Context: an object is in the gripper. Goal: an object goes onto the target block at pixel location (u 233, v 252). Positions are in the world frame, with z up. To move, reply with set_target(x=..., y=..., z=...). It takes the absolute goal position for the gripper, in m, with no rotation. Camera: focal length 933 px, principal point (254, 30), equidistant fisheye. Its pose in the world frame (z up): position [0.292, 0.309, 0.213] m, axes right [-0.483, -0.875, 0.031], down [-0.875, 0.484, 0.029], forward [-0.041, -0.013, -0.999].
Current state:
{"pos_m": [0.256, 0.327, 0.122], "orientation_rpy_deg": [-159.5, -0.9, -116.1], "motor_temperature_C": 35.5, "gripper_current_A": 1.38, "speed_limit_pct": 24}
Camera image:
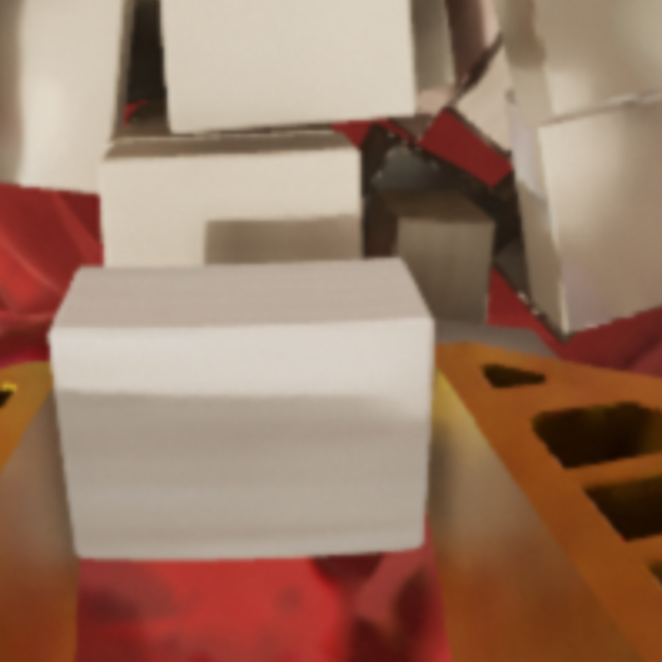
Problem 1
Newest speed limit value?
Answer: 24%

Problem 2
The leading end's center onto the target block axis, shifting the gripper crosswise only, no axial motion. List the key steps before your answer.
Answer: Now at [0.256, 0.327, 0.122]
Move by [0.007, -0.003, 0.000]
x: 0.256 + 0.007 = 0.263
y: 0.327 - 0.003 = 0.324
z: 0.122 + 0.000 = 0.122
Final answer: set_target(x=0.263, y=0.324, z=0.122)

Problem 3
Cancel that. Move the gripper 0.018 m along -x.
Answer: set_target(x=0.238, y=0.327, z=0.122)
